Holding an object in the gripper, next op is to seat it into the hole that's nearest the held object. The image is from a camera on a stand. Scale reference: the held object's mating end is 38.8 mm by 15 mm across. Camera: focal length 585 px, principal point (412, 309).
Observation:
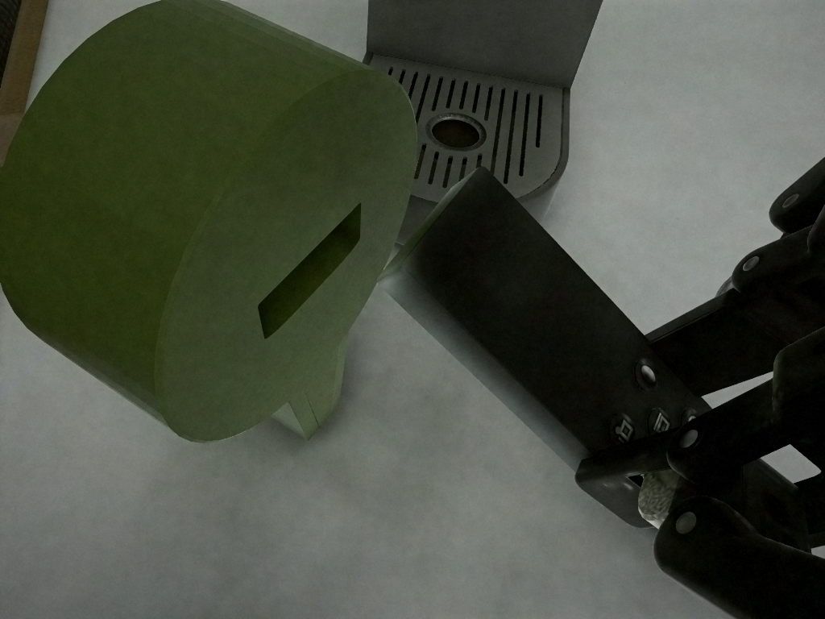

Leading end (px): (427, 221)
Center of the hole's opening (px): (314, 270)
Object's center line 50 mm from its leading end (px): (561, 356)
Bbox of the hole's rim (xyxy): [257, 201, 361, 343]
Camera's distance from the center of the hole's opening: 14.6 cm
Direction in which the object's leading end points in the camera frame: [-0.70, -0.68, -0.22]

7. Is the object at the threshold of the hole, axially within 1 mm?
No
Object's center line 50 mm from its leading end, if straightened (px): (619, 319)
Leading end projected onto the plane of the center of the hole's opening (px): (366, 189)

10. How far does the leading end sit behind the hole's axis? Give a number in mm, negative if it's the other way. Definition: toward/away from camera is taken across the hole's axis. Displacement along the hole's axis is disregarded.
4.8

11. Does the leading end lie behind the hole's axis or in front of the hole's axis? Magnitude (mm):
Behind, 4.8 mm

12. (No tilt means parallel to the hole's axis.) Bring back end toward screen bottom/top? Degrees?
Toward screen top, 16°

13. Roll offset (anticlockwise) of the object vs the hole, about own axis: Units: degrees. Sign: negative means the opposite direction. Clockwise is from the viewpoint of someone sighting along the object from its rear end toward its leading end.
3

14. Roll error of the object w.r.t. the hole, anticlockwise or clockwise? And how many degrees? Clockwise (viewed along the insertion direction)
Anticlockwise, 3°

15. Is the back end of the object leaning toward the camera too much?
No

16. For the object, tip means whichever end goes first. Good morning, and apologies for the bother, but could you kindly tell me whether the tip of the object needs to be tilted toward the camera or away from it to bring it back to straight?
Away

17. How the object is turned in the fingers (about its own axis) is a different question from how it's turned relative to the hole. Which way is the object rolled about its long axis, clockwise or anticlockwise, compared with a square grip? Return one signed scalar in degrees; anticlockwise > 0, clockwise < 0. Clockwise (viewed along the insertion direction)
1
